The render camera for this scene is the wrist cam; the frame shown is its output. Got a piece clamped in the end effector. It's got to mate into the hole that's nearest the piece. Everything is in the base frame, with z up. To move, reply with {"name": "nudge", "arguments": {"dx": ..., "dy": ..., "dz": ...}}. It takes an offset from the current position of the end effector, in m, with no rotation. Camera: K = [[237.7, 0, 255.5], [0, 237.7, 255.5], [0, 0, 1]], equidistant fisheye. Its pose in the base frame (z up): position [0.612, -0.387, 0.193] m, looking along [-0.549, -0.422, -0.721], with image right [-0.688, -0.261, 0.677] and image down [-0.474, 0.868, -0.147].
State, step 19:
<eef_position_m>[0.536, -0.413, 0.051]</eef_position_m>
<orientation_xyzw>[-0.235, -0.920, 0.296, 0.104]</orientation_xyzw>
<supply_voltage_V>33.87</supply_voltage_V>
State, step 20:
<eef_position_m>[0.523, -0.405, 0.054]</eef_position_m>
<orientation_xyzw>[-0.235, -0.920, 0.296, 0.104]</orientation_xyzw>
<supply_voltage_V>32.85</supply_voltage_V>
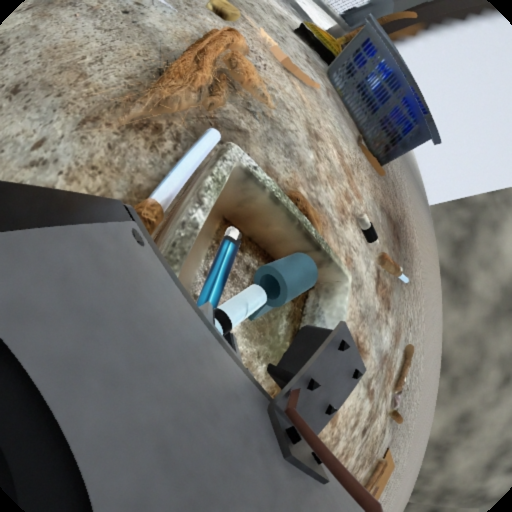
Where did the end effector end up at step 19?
[0.536, -0.413, 0.051]
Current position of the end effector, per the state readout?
[0.523, -0.405, 0.054]
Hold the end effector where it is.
{"name": "nudge", "arguments": {"dx": 0.000, "dy": 0.000, "dz": 0.000}}
